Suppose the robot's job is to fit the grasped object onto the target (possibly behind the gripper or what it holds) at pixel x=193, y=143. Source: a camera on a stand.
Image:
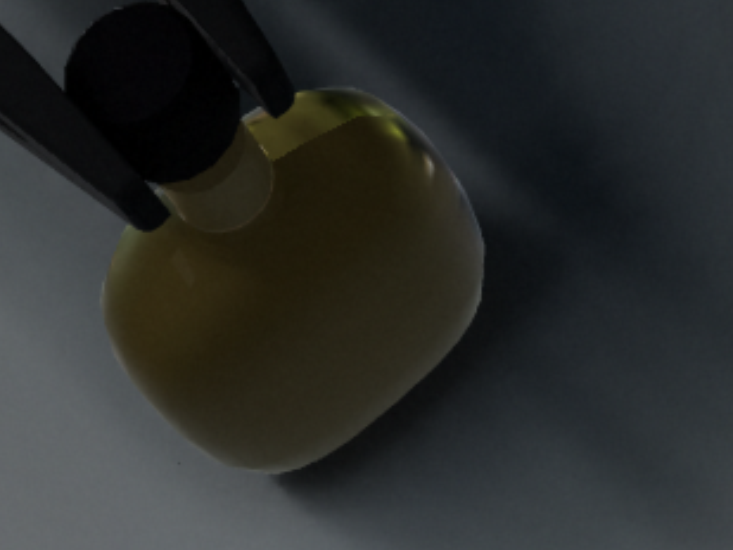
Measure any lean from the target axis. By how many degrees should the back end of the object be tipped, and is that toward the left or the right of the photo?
2°, toward the right.
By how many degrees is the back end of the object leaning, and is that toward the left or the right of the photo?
2°, toward the left.
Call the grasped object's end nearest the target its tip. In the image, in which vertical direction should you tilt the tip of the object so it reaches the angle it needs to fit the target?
Up
